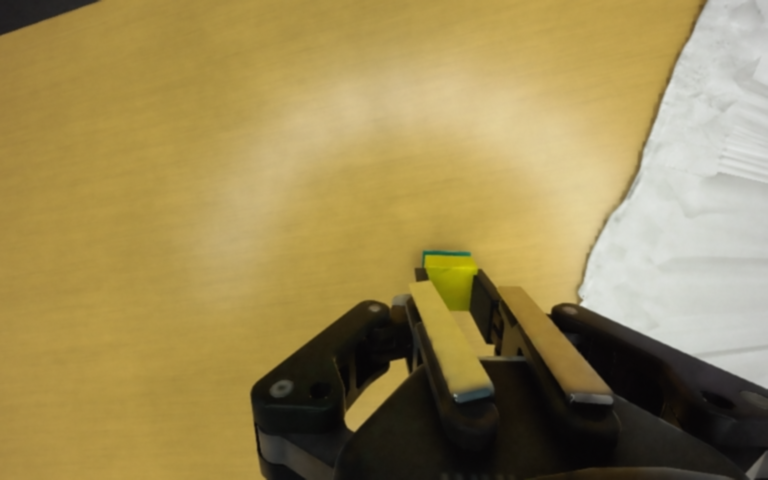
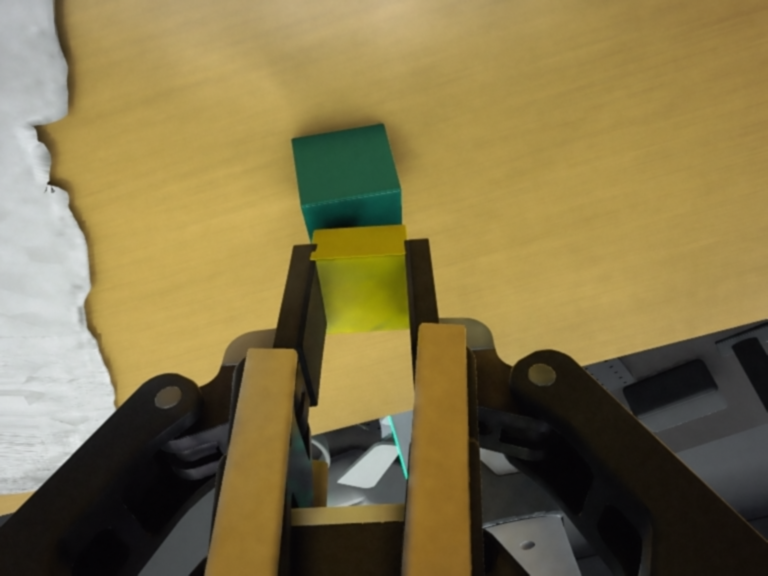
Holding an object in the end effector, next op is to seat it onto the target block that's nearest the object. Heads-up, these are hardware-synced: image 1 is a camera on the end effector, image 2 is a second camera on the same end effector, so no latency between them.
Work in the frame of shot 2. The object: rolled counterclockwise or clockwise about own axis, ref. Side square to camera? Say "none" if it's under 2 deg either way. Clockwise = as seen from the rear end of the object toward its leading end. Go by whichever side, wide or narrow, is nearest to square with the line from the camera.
counterclockwise
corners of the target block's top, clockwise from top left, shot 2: (299, 206), (402, 188), (403, 244), (314, 260)
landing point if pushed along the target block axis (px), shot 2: (355, 226)
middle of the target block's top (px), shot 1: (445, 273)
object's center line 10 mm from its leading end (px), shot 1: (448, 285)
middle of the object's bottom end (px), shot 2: (363, 264)
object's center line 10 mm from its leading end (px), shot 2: (363, 285)
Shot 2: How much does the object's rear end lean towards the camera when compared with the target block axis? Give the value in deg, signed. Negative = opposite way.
23
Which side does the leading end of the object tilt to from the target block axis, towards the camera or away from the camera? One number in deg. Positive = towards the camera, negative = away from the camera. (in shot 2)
-23
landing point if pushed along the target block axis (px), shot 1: (445, 274)
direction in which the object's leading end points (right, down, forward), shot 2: [-0.02, -0.61, 0.79]
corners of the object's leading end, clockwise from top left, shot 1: (425, 254), (471, 256), (466, 297), (422, 295)
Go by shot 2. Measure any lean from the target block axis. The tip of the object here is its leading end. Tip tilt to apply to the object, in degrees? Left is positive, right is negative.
+7°
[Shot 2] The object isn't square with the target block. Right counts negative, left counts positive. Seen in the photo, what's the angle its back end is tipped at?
7°
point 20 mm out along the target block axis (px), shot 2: (366, 282)
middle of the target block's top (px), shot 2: (355, 226)
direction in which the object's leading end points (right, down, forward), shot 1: [0.04, -0.36, 0.93]
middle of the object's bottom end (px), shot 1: (446, 276)
